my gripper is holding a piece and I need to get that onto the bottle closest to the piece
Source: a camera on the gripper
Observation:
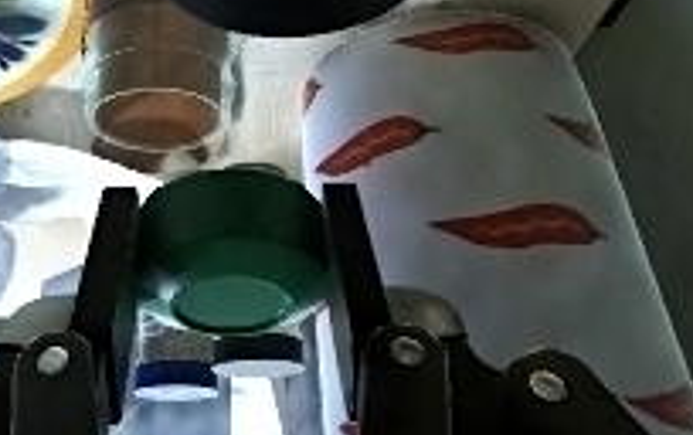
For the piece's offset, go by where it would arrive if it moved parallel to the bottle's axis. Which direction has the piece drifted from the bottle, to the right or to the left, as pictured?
It has drifted to the right.
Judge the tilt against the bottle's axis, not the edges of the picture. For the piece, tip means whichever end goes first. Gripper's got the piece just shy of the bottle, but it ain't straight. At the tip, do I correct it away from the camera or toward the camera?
Toward
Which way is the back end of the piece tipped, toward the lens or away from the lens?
Toward the lens
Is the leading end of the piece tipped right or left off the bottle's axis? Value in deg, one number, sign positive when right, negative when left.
0
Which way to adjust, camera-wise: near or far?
Far.
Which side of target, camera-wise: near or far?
Near.
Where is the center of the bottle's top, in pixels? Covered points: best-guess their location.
(158, 121)
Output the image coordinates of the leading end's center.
(229, 224)
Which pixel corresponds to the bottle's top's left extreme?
(85, 121)
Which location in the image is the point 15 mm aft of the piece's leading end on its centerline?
(231, 294)
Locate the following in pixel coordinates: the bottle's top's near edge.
(156, 86)
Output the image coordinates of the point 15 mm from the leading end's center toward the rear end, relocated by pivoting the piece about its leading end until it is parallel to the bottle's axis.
(231, 300)
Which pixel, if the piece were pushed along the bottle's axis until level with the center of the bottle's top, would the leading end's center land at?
(227, 109)
